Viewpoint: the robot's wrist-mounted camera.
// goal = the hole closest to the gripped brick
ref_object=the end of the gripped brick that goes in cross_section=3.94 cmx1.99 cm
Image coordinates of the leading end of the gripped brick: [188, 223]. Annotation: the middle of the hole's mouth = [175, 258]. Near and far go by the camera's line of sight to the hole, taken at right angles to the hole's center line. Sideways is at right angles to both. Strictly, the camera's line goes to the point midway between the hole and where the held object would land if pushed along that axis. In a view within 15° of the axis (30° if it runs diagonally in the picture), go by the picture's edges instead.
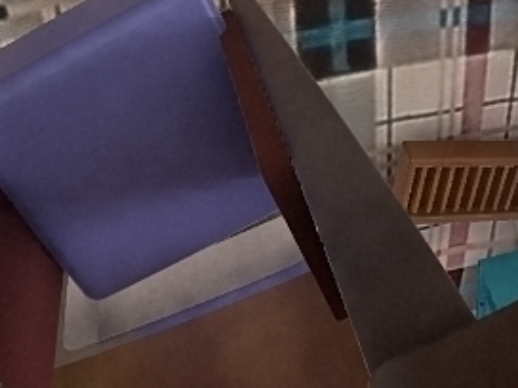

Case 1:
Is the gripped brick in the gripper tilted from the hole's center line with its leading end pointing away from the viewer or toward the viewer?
toward

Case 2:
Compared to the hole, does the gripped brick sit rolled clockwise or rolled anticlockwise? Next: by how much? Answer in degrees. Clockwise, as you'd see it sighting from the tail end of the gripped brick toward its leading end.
anticlockwise, 7.4°

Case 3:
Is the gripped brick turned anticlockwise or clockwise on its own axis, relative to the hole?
anticlockwise

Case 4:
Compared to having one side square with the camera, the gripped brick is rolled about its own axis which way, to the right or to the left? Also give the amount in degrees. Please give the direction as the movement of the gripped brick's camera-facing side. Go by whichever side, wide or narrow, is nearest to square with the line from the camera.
left, 7.5°

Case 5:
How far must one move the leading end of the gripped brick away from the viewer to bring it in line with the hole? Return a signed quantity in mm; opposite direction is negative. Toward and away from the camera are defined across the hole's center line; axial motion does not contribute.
-0.4

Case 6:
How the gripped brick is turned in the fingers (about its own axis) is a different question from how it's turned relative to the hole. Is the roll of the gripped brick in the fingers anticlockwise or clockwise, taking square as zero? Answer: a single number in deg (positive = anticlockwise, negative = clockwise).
7.6

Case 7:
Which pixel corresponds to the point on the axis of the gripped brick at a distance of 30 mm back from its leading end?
[100, 80]

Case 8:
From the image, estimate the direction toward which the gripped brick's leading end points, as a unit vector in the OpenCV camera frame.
[0.44, 0.78, 0.45]

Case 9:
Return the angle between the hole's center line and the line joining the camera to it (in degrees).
51.6°

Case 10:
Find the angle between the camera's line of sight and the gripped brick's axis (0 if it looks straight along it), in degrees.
55.3°

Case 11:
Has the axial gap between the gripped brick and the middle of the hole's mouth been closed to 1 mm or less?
no

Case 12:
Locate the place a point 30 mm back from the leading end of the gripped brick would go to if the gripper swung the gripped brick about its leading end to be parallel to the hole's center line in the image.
[100, 83]

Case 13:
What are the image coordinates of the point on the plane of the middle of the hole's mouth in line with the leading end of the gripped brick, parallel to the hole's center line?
[199, 240]
